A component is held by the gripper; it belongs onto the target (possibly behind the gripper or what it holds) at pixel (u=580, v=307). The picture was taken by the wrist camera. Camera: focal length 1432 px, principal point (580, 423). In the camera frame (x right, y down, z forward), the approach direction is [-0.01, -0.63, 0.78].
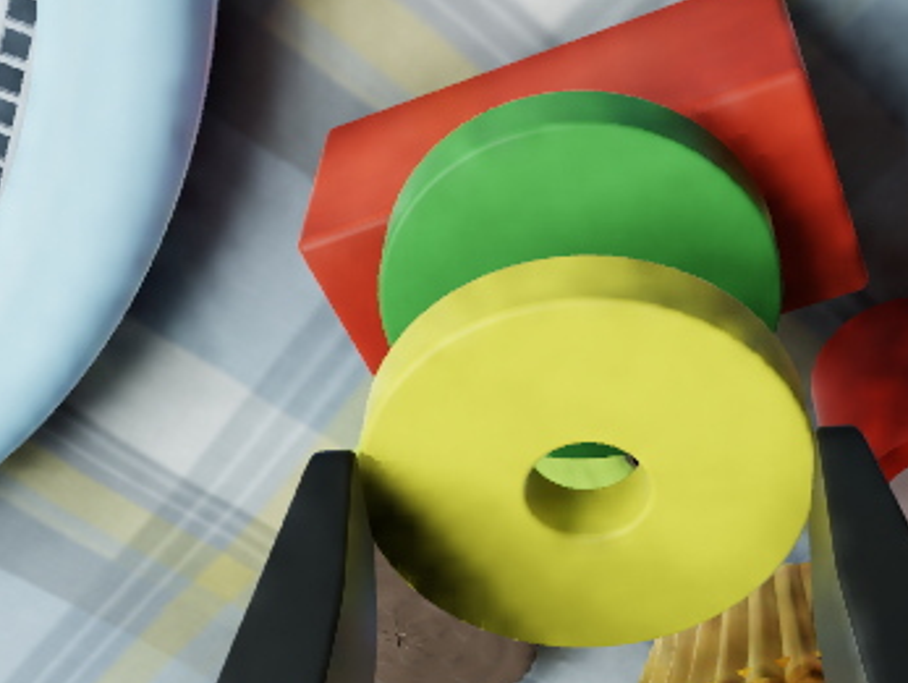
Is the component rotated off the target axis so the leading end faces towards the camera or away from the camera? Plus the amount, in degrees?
Away, 0.3°
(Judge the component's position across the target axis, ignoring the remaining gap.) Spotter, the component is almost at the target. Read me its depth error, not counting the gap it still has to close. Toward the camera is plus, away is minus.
-3.2 mm
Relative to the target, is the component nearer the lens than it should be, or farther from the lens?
Farther
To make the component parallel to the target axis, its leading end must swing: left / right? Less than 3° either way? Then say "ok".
ok
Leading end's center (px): (586, 441)
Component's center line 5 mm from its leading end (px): (587, 473)
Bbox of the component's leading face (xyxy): [366, 252, 807, 596]
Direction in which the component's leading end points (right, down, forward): [-0.01, -0.62, 0.78]
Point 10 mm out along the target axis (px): (581, 362)
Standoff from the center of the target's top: 19.0 mm
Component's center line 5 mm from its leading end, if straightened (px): (587, 473)
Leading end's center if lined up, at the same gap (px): (582, 416)
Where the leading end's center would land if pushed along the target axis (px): (584, 331)
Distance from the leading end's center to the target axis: 3.2 mm
